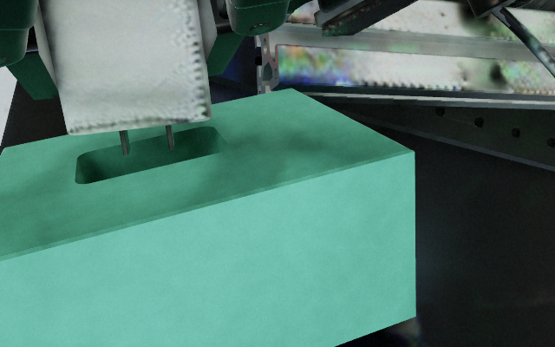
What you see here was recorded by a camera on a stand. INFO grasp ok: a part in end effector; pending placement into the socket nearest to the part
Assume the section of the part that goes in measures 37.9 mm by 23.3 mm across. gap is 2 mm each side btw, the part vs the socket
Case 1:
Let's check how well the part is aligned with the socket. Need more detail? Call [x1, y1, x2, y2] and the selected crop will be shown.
[0, 0, 330, 330]
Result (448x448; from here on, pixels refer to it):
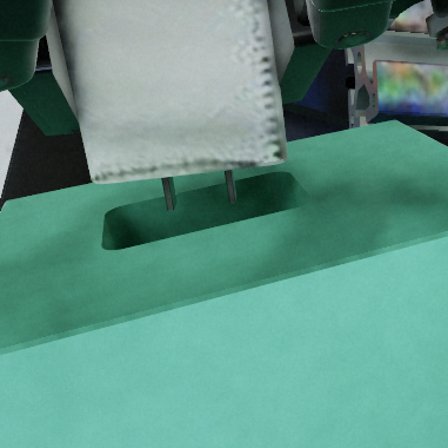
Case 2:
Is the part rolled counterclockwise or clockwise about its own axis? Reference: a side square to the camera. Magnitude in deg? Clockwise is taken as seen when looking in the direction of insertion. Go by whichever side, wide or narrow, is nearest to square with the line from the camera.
clockwise, 7°
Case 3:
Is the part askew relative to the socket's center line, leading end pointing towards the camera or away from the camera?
towards
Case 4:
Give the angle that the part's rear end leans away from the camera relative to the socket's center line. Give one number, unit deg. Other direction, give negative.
+3
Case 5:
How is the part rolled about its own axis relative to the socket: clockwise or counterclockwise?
clockwise
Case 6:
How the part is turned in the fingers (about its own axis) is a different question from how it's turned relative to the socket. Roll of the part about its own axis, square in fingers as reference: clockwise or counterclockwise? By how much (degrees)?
clockwise, 10°
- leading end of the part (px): [203, 203]
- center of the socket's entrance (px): [205, 206]
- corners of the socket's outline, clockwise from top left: [104, 209], [286, 169], [316, 203], [100, 254]
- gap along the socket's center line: 0.8 mm
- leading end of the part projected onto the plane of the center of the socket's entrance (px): [203, 207]
